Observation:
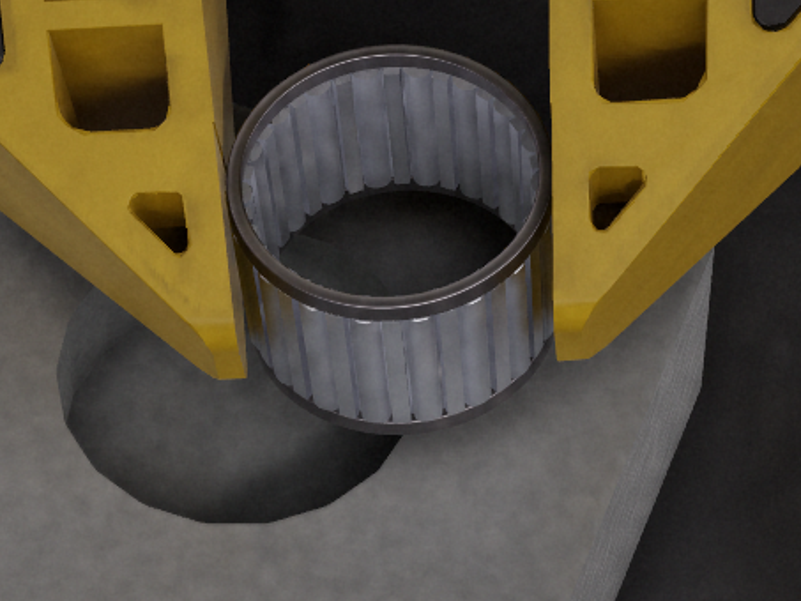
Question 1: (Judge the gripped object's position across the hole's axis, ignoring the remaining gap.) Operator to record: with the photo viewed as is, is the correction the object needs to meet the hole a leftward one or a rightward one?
Leftward
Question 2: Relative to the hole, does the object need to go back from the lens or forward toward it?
Forward toward the lens, 5.9 mm.
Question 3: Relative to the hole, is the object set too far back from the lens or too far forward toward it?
Too far back from the lens, 5.9 mm.
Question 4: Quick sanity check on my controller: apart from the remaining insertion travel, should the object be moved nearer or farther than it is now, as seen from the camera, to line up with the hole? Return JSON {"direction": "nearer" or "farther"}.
{"direction": "nearer"}
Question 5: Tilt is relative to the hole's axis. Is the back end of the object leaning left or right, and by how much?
Left, 4°
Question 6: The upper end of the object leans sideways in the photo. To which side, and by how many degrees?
Left, 4°
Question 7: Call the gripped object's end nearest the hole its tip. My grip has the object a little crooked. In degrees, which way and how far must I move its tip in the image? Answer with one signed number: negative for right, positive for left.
4°
